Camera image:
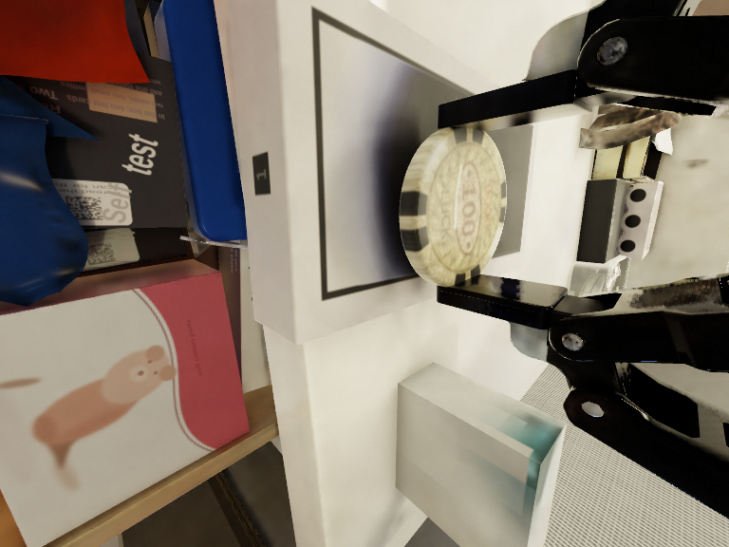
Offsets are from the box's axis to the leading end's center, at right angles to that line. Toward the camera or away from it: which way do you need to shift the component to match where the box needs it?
Away
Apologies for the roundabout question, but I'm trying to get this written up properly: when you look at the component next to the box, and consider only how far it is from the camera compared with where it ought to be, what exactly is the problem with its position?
It's too close to the camera
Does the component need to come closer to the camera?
No.
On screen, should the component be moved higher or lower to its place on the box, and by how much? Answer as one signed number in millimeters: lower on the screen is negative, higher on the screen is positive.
+9.2 mm
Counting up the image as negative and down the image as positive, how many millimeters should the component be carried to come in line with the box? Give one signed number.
-9.2 mm
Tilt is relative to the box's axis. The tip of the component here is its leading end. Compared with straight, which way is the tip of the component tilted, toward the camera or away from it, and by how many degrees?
Away from the camera, 2.4°
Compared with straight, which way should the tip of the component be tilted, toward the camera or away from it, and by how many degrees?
Toward the camera, 2.4°
